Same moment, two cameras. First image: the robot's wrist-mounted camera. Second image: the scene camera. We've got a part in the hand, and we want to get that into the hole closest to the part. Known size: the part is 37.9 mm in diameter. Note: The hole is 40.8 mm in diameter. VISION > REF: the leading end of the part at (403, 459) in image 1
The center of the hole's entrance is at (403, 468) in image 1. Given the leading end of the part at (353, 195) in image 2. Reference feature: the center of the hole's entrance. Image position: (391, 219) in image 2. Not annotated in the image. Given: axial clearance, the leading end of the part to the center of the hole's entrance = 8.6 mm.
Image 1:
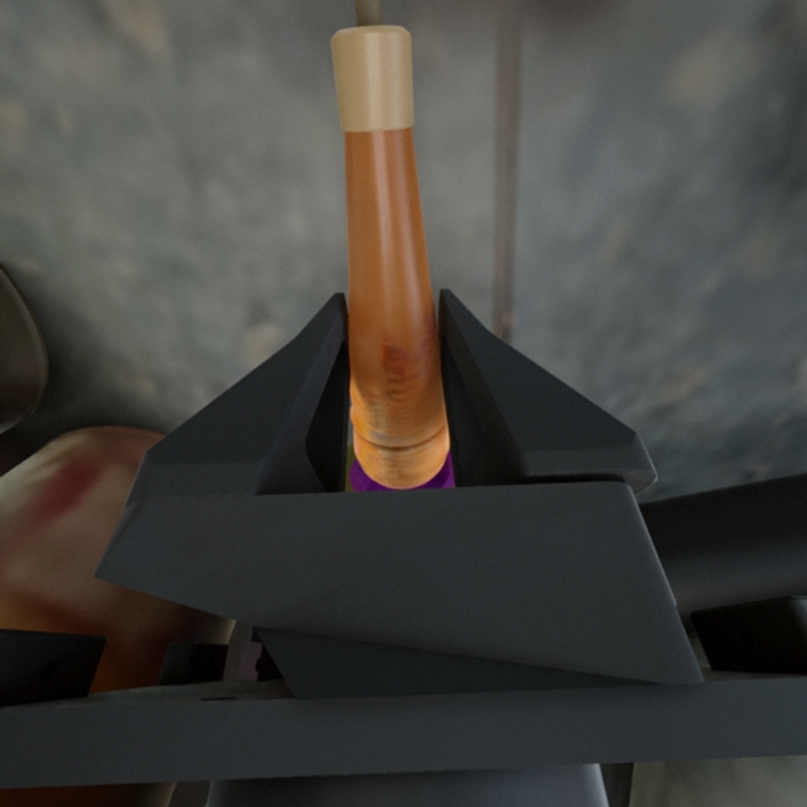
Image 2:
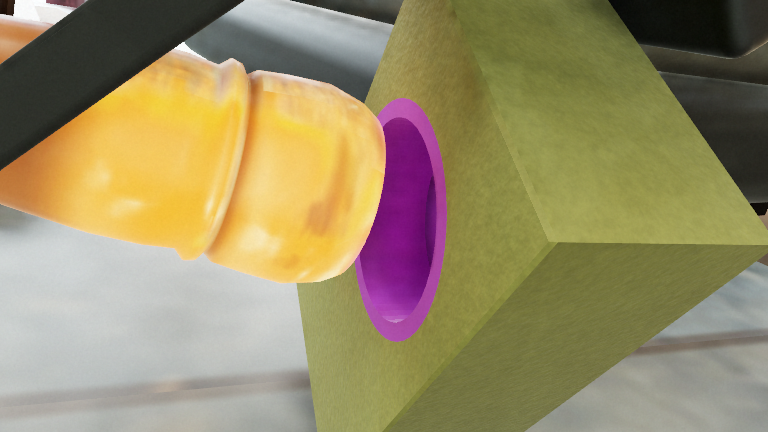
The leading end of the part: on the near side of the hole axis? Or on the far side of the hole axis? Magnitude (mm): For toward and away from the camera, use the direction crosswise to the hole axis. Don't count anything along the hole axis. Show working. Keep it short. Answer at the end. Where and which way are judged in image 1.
Image 1: leading end at (403, 459), hole at (403, 468)
Image 2: leading end at (353, 195), hole at (391, 219)
Let g be the gap along the axis, d the offset away from image 1's camera, and s the offset to the right in image 1
s ≈ 0.0 mm
In image 1 it looks 3.8 mm out along the axis: 0.78 g + 0.63 d = 3.8
In image 2 it looks -4.4 mm across the axis (down is positive): 0.95 d - 0.32 s = -4.4
Solving: g = 8.6 mm, d = -4.6 mm
Answer: near side, 4.6 mm

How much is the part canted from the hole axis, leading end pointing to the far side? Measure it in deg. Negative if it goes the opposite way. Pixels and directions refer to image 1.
11

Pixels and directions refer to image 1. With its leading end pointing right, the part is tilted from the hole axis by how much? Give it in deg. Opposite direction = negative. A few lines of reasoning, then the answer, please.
Leading end at (403, 459)
50 mm back along its center line: (395, 360)
If it were straight, that would be at (393, 347)
The difference has a component of 1.2 px right
At about 2.91 px/mm, that's 1.2 / 2.91 = 0.4 mm
Its tail end leans asin(0.4 / 50) = 0° that way
Answer: 0
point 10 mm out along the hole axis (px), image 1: (402, 450)
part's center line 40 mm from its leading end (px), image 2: (136, 141)
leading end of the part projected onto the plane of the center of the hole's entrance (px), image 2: (394, 197)
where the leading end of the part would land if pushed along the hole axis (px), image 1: (404, 475)

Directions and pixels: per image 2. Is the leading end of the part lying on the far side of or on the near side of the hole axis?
near side

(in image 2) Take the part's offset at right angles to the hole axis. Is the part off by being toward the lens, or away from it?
Toward the lens, 1.4 mm.
